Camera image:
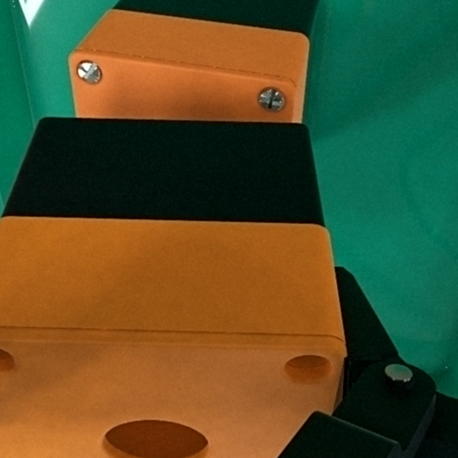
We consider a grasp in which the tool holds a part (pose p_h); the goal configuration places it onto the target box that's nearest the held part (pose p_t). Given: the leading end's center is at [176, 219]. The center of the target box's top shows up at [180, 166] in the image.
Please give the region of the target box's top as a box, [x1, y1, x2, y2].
[65, 50, 297, 268]
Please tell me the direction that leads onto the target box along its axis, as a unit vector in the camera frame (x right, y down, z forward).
[0.25, -0.55, 0.79]
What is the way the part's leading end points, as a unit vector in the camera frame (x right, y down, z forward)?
[0.02, -0.61, 0.79]
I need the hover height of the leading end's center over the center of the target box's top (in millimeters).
27.5
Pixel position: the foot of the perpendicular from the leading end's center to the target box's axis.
[153, 225]
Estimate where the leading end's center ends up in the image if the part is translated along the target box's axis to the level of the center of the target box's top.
[201, 160]
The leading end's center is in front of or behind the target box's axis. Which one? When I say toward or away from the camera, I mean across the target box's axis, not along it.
In front
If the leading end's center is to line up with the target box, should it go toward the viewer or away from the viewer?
Away
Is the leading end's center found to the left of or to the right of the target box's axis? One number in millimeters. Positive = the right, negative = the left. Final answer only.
+5.4
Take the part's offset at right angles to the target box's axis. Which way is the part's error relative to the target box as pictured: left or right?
Right
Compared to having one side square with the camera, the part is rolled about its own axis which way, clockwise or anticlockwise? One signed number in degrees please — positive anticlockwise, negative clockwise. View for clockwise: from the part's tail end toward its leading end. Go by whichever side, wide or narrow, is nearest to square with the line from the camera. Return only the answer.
+5
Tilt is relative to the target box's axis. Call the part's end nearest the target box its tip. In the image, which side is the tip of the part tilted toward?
Left
